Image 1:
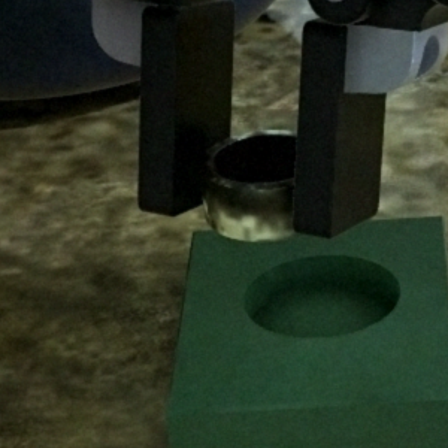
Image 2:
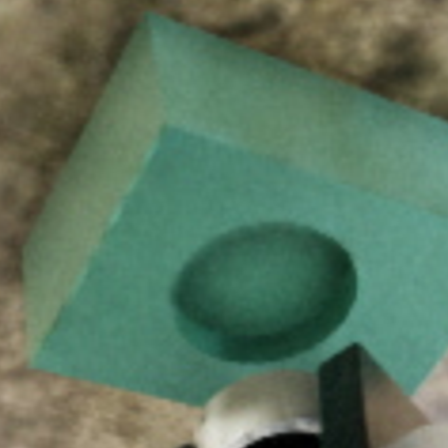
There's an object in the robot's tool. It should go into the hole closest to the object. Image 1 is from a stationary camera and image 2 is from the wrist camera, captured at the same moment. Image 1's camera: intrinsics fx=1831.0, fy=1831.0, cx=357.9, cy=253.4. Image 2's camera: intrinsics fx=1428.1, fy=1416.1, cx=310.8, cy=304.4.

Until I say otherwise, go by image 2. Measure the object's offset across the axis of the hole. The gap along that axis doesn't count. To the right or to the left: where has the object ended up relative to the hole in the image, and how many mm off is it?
To the left, 3 mm
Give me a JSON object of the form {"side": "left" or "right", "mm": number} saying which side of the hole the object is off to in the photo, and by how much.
{"side": "left", "mm": 3}
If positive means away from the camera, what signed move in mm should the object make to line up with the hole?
-8 mm
